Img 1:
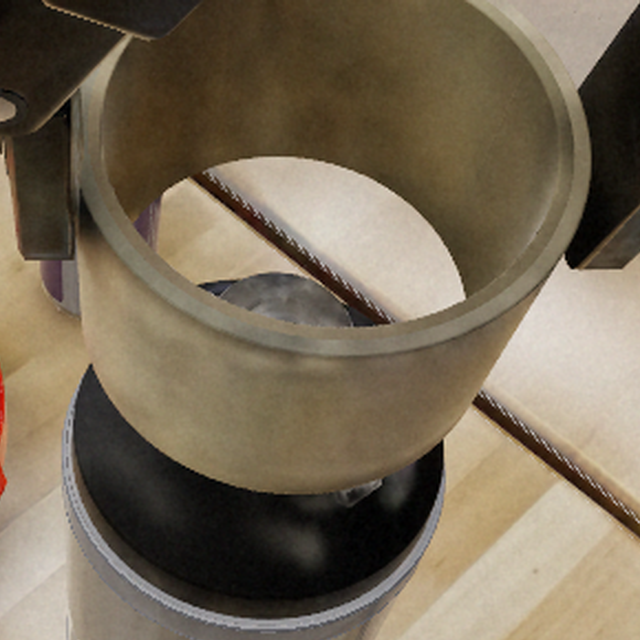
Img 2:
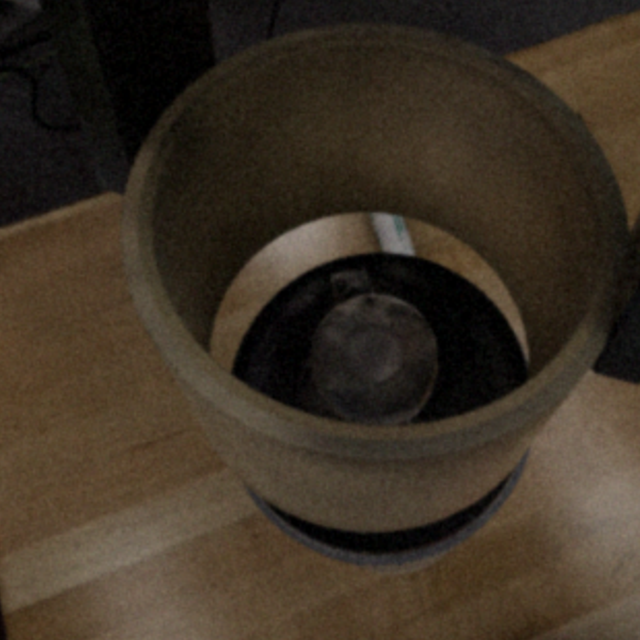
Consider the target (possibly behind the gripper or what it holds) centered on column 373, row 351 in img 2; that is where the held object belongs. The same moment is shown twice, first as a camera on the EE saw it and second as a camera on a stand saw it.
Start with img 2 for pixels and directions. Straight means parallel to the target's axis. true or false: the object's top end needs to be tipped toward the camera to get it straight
true
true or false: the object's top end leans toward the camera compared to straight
false
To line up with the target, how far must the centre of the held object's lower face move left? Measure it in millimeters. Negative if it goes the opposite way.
0
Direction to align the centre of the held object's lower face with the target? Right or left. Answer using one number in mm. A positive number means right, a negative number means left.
0
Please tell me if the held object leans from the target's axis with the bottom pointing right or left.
Left
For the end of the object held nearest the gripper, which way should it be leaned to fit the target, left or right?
left
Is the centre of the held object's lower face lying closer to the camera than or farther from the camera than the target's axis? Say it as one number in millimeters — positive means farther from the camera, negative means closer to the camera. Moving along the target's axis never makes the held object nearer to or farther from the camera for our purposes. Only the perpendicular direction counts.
-1
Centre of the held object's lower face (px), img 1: (285, 304)
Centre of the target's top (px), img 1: (282, 325)
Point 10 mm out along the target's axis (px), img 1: (291, 288)
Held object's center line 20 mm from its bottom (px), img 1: (300, 236)
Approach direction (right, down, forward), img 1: [-0.02, 0.53, 0.85]
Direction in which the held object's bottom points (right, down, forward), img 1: [0.02, 0.42, 0.91]
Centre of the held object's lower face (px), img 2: (371, 347)
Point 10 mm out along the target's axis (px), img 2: (370, 335)
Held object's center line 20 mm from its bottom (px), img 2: (376, 298)
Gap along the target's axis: 5 mm
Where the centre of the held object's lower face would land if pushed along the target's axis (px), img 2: (373, 354)
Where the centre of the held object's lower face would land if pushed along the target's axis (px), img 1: (280, 322)
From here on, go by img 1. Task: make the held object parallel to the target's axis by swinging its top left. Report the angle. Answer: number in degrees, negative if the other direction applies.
0
